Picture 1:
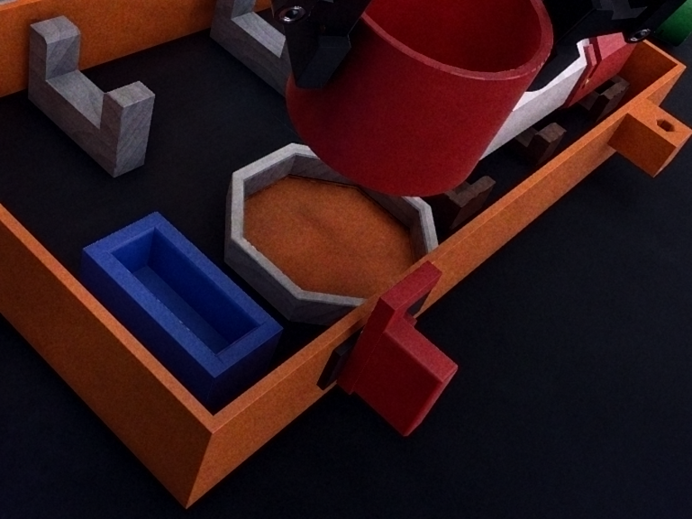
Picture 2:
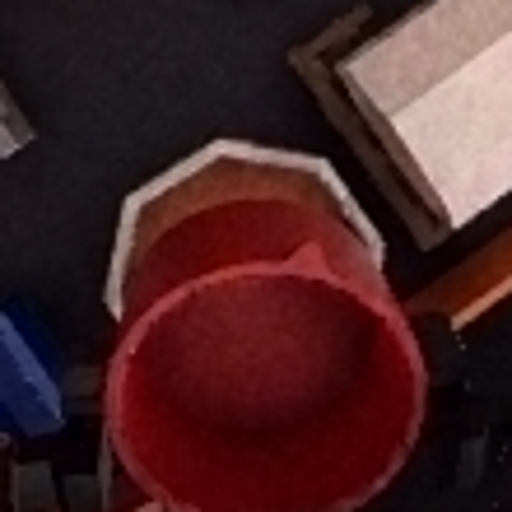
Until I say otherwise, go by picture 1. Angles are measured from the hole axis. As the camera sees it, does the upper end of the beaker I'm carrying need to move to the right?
No
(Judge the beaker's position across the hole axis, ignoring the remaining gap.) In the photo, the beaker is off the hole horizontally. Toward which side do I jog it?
The left side
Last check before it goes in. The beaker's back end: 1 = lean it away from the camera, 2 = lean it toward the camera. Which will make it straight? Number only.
1
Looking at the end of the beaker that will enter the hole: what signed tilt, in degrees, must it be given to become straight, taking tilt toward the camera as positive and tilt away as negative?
6°
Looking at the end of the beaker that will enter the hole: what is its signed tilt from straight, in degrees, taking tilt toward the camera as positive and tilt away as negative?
-6°
